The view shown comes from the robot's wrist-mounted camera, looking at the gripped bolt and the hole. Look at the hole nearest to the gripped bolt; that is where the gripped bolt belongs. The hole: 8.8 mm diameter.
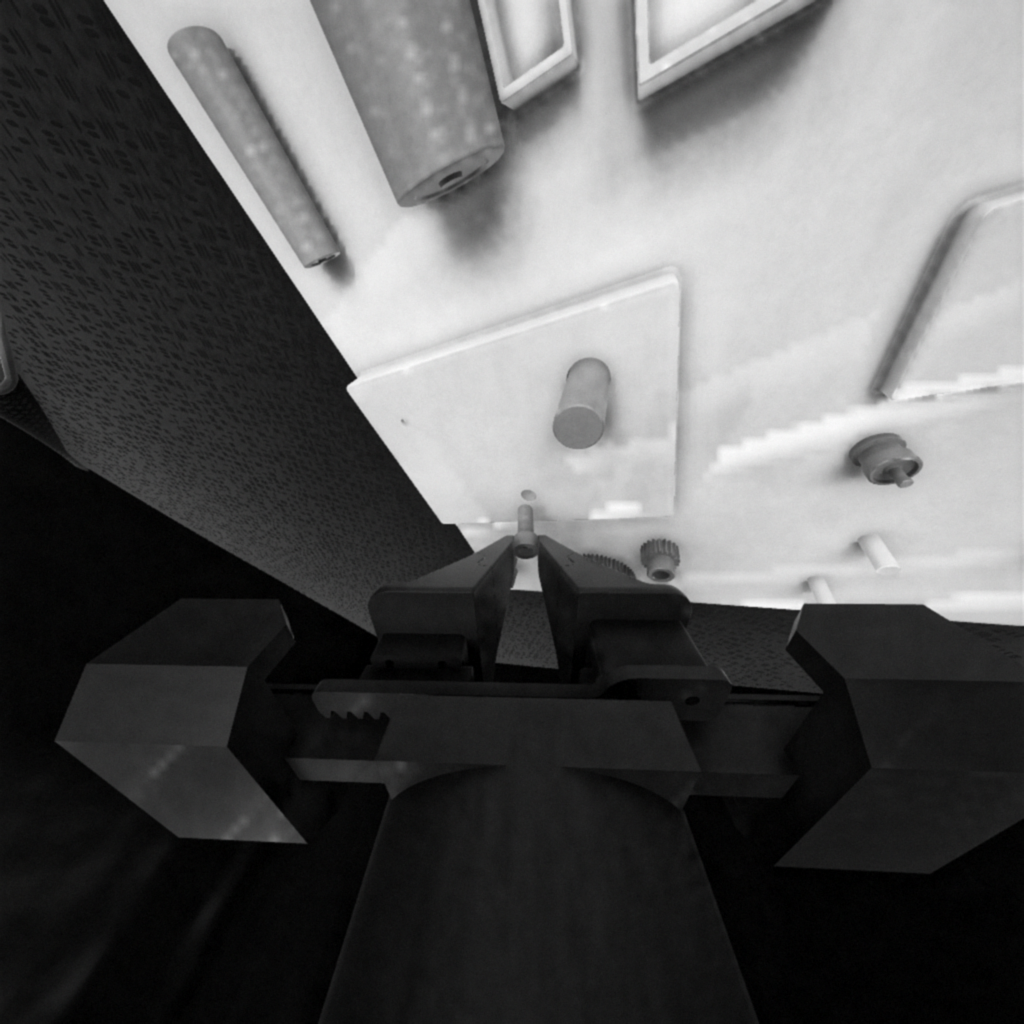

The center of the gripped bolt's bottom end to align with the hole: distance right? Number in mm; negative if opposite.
-0.6
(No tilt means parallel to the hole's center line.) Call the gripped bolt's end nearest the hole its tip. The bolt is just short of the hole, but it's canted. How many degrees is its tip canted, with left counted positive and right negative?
+14°
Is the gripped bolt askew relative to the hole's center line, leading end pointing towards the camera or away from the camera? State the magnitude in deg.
4 deg away
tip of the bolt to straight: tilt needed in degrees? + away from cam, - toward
-4°
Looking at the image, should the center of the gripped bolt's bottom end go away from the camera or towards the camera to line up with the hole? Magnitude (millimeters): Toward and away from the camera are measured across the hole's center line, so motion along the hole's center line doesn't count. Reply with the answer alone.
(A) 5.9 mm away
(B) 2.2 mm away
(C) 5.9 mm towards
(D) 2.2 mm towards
B
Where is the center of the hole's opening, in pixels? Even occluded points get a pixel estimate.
(528, 495)
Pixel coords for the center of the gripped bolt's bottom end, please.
(525, 509)
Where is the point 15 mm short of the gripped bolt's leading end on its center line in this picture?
(525, 530)
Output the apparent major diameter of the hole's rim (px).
15
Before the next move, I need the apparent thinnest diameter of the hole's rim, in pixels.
11
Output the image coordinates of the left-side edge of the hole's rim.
(521, 493)
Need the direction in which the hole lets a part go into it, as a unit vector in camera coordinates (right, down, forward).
[0.26, -0.72, 0.64]
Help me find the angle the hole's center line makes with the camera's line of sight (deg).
46
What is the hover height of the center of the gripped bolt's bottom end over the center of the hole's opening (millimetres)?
12.9
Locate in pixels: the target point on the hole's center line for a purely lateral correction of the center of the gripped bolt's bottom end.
(523, 511)
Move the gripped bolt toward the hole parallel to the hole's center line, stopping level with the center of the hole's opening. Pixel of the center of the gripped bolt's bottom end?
(530, 493)
